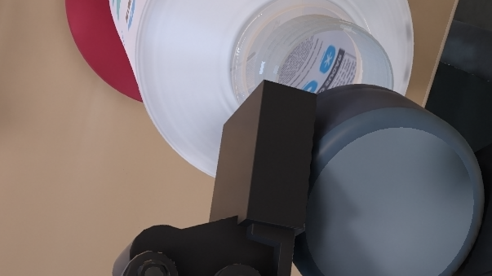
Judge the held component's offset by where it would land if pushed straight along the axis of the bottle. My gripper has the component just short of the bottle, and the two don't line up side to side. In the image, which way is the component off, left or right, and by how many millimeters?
Left, 5.0 mm
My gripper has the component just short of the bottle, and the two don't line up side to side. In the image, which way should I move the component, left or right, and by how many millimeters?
Right, 5.0 mm
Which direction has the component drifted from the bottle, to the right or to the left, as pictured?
It has drifted to the left.
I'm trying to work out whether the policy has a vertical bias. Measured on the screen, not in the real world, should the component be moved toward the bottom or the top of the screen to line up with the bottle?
Top
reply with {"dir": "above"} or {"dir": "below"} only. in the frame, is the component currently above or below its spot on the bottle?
{"dir": "below"}
